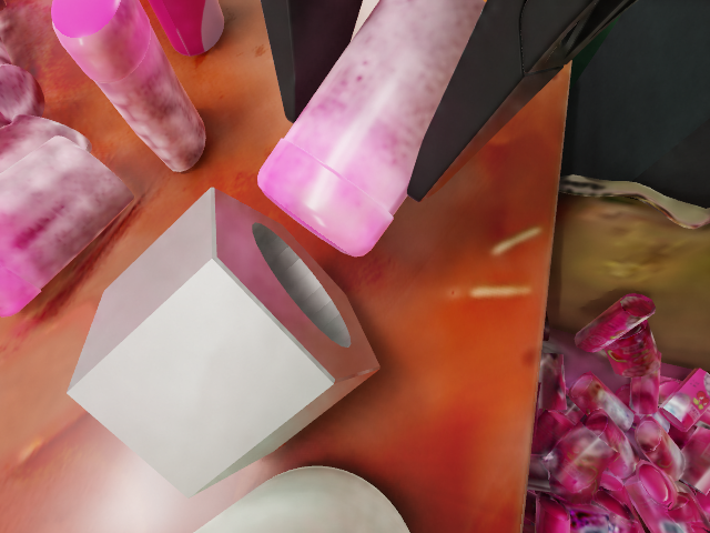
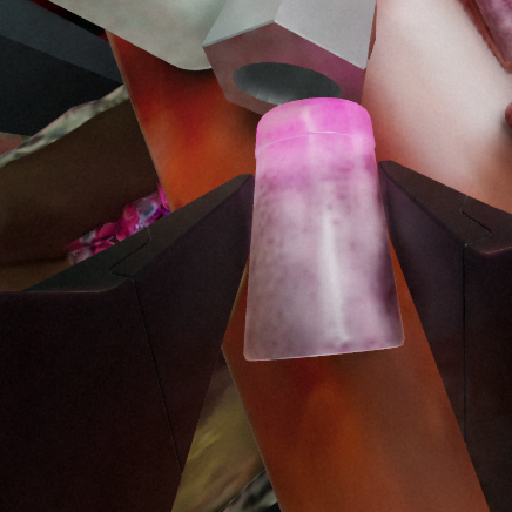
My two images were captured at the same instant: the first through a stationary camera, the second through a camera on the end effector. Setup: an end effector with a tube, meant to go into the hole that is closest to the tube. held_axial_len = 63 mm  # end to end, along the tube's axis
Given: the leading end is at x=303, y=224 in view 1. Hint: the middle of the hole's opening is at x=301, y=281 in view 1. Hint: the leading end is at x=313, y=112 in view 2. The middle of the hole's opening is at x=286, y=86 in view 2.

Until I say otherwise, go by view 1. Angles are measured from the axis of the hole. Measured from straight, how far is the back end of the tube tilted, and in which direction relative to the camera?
6°, away from the camera
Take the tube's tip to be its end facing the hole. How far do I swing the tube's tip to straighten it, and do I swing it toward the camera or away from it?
6°, away from the camera
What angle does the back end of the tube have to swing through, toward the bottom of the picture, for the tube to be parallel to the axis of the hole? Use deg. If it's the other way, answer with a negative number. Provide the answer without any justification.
+13
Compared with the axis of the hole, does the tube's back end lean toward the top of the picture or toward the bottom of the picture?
Up
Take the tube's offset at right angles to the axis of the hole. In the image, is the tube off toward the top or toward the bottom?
Top
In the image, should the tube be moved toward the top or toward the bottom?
Bottom
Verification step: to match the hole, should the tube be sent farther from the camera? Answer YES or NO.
NO
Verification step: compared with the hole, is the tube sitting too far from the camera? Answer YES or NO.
YES
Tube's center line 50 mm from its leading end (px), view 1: x=417, y=61
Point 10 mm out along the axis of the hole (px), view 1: x=331, y=256
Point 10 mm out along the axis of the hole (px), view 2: x=278, y=110
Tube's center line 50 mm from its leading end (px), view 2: x=321, y=284
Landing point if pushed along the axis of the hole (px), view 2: x=318, y=91
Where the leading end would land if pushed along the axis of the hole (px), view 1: x=278, y=247
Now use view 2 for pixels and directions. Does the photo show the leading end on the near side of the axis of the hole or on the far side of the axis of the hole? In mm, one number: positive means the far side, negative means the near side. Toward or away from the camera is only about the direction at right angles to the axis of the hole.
-3.0
